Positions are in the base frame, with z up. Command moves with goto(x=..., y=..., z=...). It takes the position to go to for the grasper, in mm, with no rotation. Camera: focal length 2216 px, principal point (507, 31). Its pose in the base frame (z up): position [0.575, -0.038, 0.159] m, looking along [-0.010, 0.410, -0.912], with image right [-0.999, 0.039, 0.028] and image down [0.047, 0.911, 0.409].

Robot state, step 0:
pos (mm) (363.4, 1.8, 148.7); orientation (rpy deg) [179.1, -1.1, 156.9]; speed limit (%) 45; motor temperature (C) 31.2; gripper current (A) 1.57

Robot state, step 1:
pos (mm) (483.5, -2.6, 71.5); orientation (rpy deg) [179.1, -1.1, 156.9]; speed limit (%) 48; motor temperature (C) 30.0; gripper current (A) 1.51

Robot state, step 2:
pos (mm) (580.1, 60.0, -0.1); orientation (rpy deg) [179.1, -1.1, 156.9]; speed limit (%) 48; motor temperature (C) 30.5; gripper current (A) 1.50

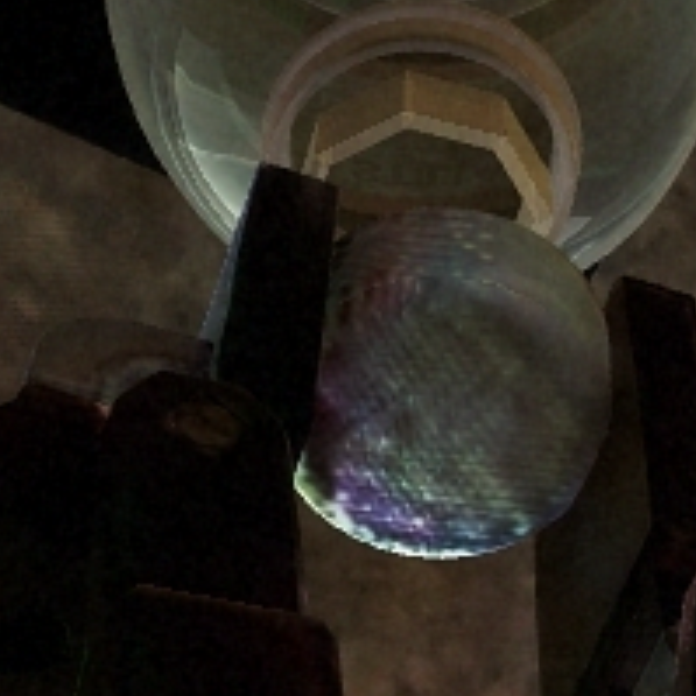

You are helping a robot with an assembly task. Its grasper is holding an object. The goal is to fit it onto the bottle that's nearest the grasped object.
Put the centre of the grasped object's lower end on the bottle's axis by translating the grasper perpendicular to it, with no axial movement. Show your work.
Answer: Now at (580.1, 60.0, -0.1)
Move by (1.4, -8.4, 0.0)
x: 580.1 + 1.4 = 581.5
y: 60.0 - 8.4 = 51.6
z: -0.1 + 0.0 = -0.1
Answer: goto(x=581.5, y=51.6, z=-0.1)

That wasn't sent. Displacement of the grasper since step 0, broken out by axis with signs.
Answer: (216.7, 58.2, -148.8)
